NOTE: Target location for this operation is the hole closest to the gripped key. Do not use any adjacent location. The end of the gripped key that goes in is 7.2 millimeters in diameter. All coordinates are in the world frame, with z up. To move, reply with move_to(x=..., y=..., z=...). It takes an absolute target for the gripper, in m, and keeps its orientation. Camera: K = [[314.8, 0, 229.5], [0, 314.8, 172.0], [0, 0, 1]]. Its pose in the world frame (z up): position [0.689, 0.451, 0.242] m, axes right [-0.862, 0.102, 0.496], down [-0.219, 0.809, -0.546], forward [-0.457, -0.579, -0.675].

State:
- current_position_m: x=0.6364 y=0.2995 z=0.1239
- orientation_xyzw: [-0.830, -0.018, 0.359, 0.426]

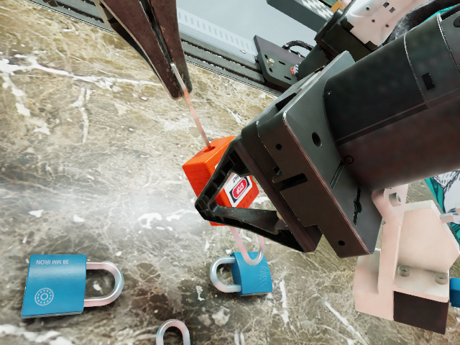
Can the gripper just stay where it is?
move_to(x=0.6364, y=0.2995, z=0.1239)
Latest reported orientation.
[-0.830, -0.018, 0.359, 0.426]
